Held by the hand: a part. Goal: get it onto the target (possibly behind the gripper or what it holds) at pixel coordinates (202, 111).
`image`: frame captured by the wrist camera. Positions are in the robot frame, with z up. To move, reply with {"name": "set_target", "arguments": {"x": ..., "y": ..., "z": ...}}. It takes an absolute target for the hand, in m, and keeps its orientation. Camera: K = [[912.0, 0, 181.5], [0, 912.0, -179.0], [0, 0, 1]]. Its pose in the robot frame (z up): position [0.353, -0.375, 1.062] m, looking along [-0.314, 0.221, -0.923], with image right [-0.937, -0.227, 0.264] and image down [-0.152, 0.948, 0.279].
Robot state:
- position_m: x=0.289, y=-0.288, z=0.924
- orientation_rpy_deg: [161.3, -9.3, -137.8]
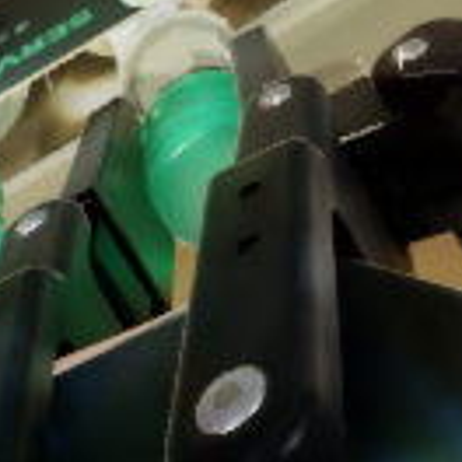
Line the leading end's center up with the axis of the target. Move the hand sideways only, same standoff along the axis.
{"name": "set_target", "arguments": {"x": 0.289, "y": -0.288, "z": 0.924}}
